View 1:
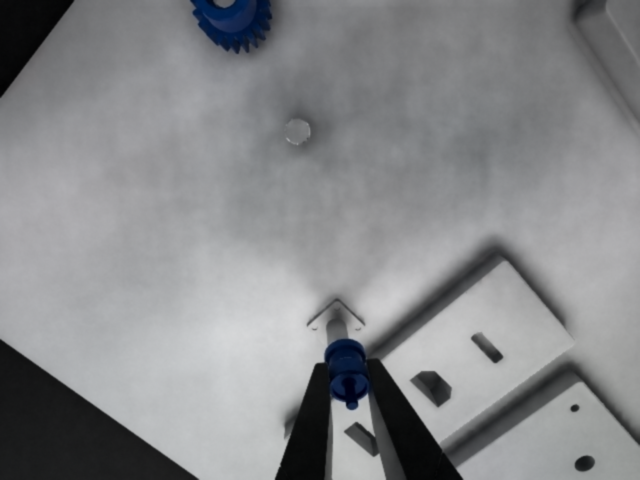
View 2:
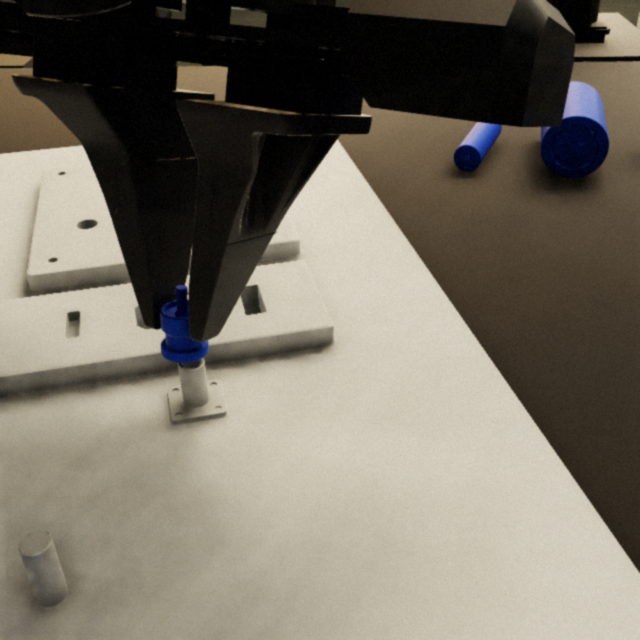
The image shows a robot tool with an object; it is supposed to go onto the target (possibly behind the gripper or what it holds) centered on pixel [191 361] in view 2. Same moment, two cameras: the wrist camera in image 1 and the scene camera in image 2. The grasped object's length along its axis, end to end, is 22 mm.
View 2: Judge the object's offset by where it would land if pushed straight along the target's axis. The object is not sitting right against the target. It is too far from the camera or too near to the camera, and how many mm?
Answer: Too far from the camera, by 1 mm.
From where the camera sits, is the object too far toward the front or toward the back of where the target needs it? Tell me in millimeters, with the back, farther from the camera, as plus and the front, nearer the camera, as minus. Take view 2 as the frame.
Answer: +1 mm
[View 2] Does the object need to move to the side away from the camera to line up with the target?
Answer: No
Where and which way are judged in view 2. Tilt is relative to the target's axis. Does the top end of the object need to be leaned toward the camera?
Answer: Yes
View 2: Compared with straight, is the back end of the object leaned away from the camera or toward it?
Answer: Away from the camera
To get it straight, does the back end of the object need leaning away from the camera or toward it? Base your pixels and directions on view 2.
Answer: Toward the camera
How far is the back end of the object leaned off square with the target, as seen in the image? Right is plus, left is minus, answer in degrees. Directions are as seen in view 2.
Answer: 4°
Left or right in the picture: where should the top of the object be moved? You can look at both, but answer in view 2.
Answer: Left
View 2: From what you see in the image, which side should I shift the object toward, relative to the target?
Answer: The right
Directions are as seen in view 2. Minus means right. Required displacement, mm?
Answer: -1 mm
